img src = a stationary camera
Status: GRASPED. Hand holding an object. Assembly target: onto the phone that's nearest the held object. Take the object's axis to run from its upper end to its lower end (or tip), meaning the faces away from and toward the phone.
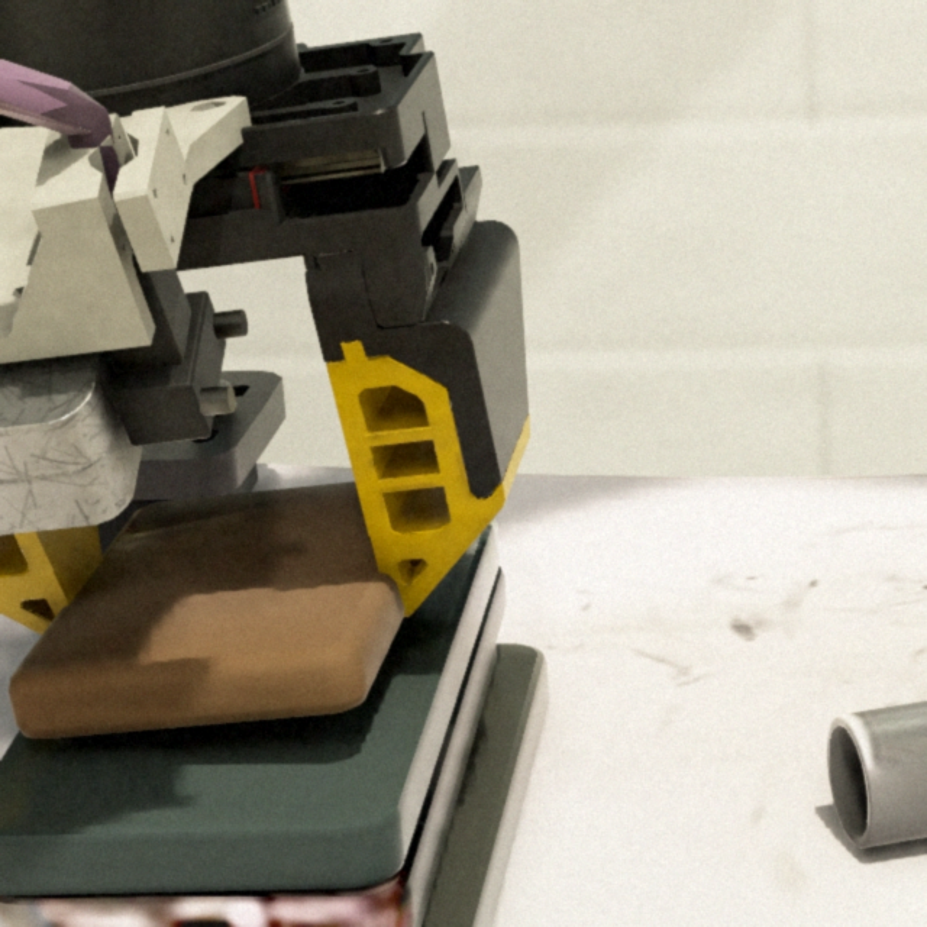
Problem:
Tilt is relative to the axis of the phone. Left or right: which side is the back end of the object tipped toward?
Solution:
Left
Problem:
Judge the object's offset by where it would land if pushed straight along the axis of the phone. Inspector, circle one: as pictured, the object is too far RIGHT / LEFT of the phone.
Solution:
Left
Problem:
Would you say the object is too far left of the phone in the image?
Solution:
Yes
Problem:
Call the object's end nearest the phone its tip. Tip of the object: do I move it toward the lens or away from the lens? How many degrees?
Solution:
Away from the lens, 2.1°
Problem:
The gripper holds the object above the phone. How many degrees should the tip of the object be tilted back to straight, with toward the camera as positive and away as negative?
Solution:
-2.1°
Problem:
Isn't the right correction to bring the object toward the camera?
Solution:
No
